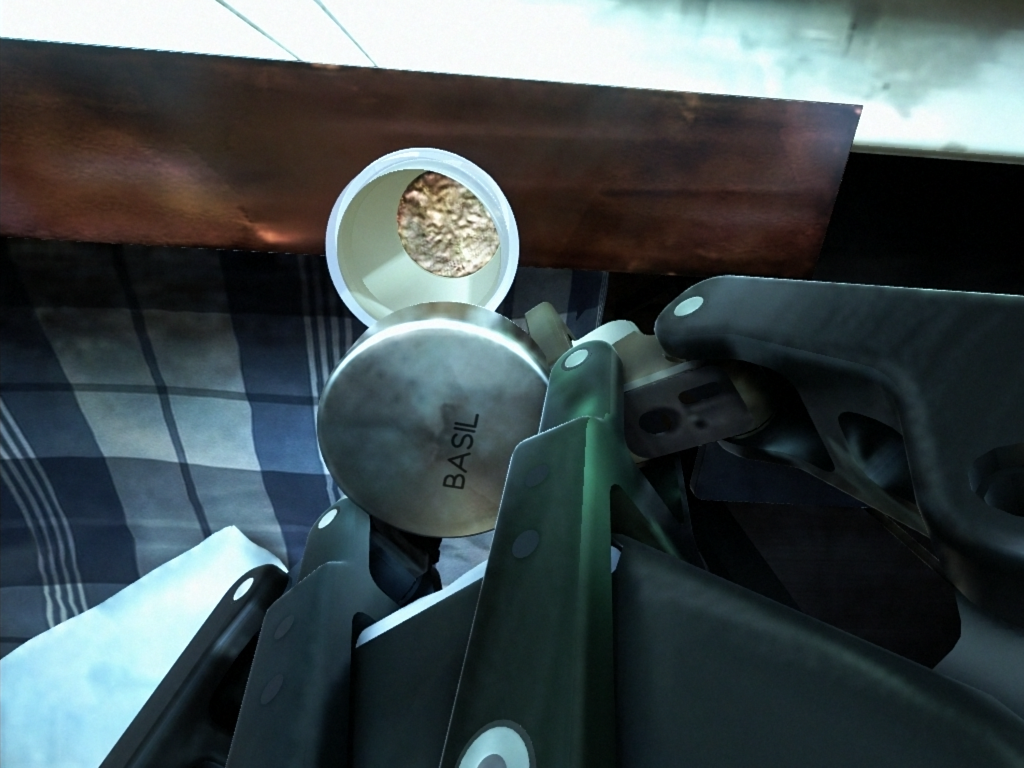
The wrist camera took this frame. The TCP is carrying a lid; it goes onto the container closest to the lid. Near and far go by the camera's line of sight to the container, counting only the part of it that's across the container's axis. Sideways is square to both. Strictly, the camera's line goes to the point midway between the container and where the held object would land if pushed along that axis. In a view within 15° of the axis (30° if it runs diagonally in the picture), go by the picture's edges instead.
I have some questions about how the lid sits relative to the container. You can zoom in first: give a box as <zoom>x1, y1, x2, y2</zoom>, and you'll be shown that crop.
<zoom>100, 50, 650, 600</zoom>
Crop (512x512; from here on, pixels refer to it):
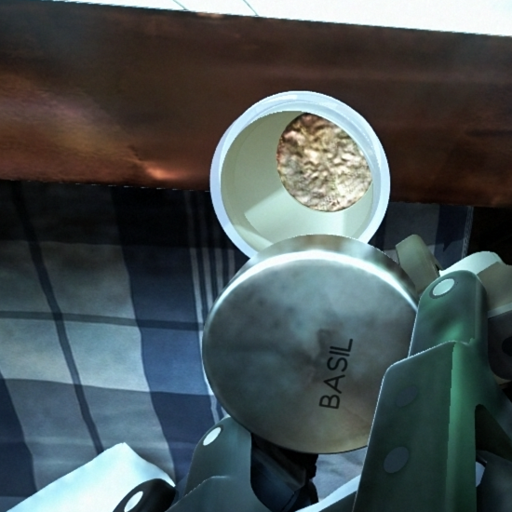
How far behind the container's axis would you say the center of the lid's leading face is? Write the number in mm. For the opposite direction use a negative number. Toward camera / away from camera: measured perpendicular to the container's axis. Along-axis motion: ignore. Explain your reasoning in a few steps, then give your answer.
Leading end at (325, 333), container at (297, 193)
Gap along the axis ≈ 15.7 mm
Pushed straight on, it lands at (330, 305)
Its miss has a component of 91.4 px away from the viewer
Scale that way ≈ 4.07 px/mm
Offset = 91.4 / 4.07 = 22.5 mm
Answer: +22.5
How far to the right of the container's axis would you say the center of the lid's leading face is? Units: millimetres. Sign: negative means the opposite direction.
+16.2
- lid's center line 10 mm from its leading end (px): (320, 355)
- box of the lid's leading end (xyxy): [221, 233, 427, 416]
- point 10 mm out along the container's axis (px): (290, 201)
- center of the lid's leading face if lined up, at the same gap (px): (286, 207)
